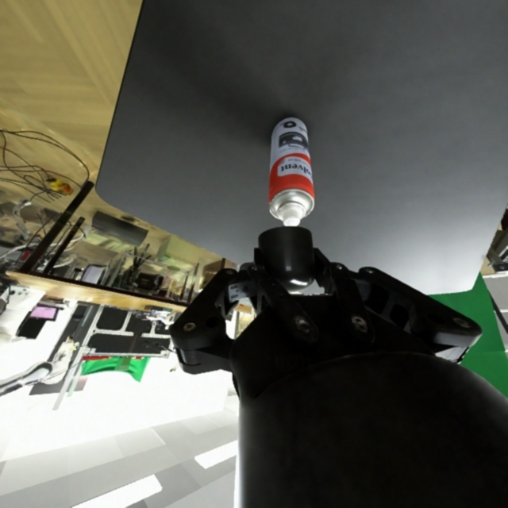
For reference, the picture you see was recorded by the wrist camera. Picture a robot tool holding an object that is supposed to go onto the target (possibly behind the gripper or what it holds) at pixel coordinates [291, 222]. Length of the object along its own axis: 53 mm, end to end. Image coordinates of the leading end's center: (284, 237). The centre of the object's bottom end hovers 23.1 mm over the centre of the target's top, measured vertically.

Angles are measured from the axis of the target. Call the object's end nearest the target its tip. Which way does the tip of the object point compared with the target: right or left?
Left
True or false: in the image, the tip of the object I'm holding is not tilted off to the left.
False
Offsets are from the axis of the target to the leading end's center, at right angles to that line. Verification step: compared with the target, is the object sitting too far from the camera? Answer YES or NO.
NO
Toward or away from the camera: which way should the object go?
Away from the camera
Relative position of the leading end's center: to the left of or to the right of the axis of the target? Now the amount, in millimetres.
7 mm left
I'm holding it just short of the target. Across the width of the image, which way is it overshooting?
To the left.
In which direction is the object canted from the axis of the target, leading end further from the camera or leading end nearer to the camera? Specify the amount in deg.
11° nearer
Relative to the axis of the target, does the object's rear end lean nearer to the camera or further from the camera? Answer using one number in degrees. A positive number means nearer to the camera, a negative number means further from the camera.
-11
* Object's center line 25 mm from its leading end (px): (285, 262)
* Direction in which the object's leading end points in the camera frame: [-0.01, -0.95, 0.30]
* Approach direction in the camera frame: [0.08, -0.89, 0.46]
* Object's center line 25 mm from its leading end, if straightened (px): (284, 260)
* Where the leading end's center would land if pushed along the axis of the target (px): (284, 219)
